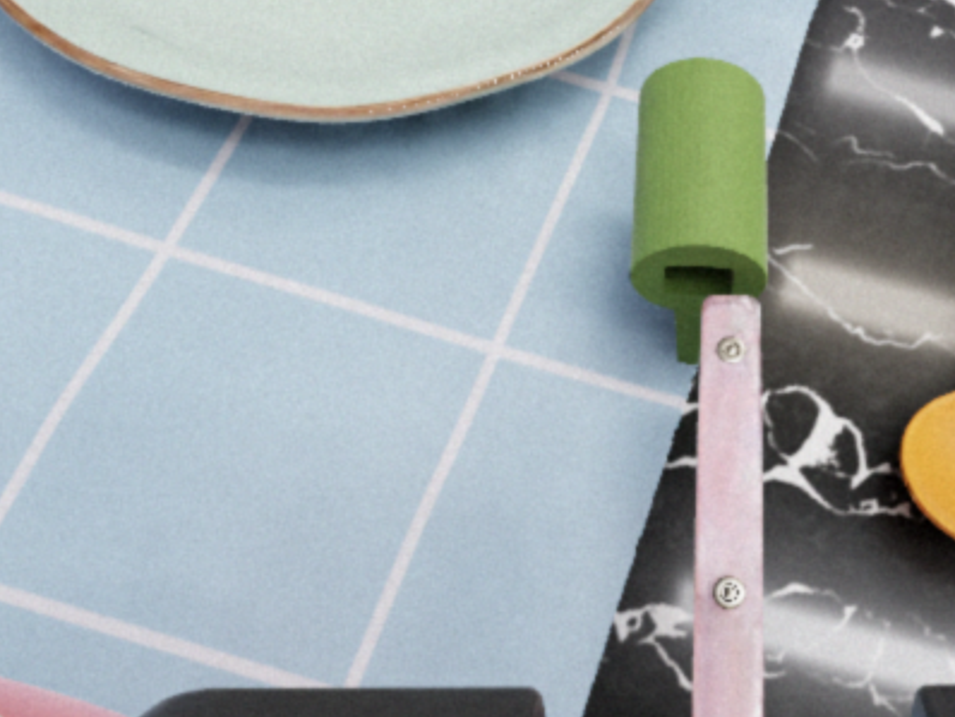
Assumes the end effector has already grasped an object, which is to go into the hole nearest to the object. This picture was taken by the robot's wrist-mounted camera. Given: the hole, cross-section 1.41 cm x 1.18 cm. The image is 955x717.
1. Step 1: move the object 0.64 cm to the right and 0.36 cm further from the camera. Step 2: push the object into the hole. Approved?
Not yet. That move goes the wrong way. Turn the object 3° clockwise, as seen from its tail end. Shift the object 0.64 cm to the left and 0.36 cm further from the camera. Then guide it straight in.
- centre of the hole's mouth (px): (698, 281)
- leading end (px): (730, 303)
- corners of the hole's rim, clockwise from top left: (664, 264), (736, 268), (731, 296), (663, 293)
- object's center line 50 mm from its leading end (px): (728, 553)
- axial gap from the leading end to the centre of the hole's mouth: 0.70 cm
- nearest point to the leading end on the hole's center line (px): (698, 311)
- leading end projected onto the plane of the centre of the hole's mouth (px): (730, 272)
